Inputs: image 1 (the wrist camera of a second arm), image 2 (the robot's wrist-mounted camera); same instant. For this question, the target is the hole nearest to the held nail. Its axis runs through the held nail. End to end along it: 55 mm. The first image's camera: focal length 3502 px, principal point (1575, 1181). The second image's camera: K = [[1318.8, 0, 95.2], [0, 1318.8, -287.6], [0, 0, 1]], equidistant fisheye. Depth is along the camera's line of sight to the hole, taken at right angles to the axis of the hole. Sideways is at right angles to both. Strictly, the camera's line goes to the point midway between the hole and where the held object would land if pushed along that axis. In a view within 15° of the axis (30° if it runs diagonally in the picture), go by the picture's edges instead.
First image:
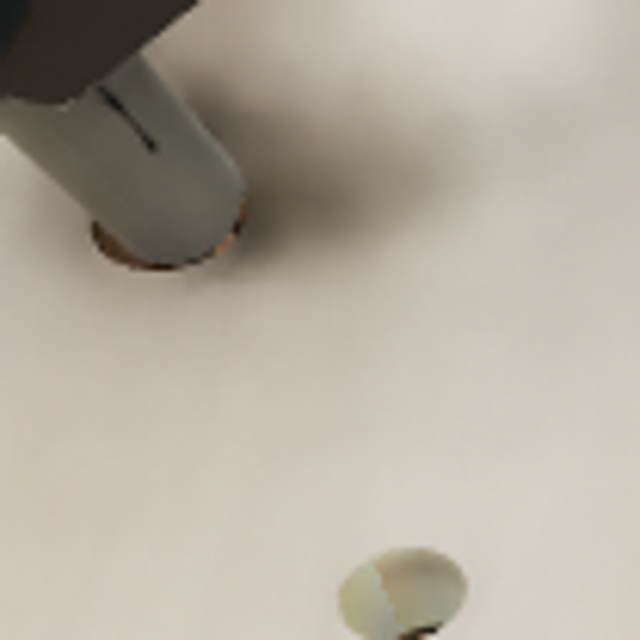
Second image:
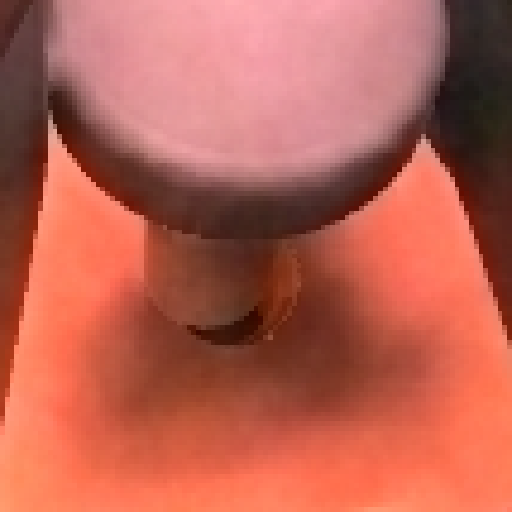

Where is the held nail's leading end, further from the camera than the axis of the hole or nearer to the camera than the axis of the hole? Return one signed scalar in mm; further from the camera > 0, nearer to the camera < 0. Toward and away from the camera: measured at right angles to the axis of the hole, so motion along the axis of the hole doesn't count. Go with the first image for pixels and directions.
-4.1
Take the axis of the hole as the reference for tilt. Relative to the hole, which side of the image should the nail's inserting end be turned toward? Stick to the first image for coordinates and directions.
Left
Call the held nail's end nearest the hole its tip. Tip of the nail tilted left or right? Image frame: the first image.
Right
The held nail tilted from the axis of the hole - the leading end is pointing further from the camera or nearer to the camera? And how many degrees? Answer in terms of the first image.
14.2 deg further
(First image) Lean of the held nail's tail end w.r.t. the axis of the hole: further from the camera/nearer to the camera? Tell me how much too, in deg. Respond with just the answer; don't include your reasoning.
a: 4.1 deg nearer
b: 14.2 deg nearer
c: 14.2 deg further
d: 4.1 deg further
b
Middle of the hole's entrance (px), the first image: (169, 215)
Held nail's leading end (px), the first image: (179, 203)
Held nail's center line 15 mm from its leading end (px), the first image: (107, 129)
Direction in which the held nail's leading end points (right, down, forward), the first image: [0.08, 0.22, 0.97]
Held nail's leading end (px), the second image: (205, 272)
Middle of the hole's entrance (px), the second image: (234, 279)
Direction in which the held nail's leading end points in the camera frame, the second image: [0.00, 0.73, 0.68]
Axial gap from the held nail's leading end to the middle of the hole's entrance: 4.5 mm
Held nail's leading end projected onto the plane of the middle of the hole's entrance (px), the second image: (197, 275)
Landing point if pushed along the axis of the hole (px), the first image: (192, 236)
